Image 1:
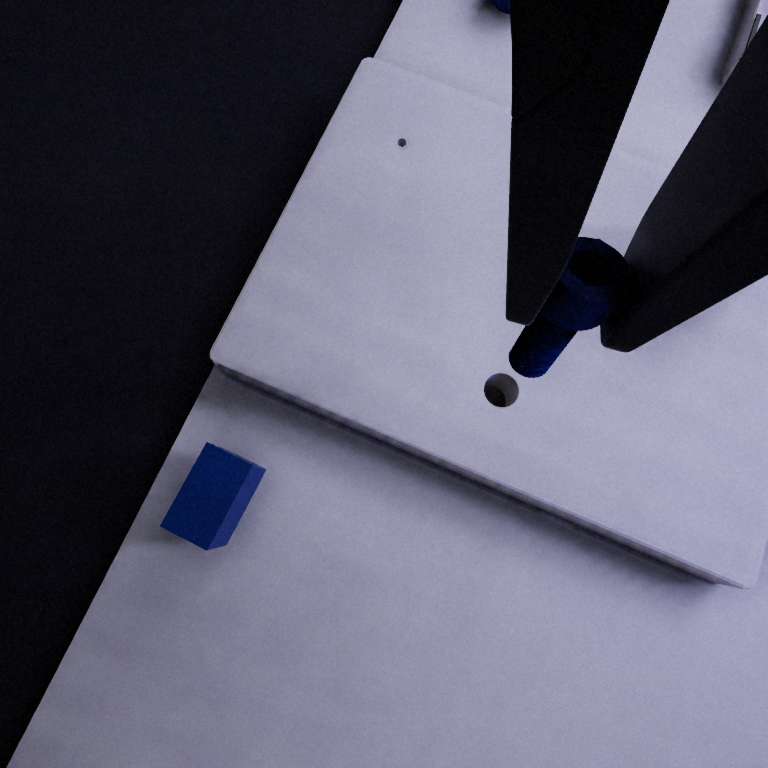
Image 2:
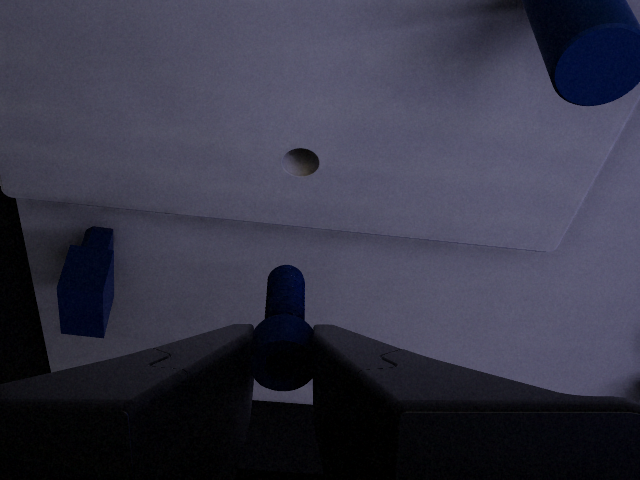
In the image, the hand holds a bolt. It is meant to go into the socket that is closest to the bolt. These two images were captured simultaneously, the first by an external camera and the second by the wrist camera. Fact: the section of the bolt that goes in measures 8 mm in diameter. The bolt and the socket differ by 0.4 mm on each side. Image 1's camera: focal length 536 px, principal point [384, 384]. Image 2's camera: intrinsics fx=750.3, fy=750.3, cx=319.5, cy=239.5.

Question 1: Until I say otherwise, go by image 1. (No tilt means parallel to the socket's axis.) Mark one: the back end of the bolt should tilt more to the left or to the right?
left
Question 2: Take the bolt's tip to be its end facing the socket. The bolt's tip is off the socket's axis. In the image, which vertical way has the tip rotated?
Down
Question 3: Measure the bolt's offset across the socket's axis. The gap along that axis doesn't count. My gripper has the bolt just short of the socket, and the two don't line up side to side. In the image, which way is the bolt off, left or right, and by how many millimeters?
Left, 3.1 mm
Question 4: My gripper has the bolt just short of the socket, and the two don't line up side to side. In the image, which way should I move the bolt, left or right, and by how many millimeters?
Right, 3.1 mm
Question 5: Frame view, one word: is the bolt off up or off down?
down
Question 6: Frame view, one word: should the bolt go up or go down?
up
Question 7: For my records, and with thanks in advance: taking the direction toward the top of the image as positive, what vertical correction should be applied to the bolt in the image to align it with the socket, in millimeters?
+1.9 mm
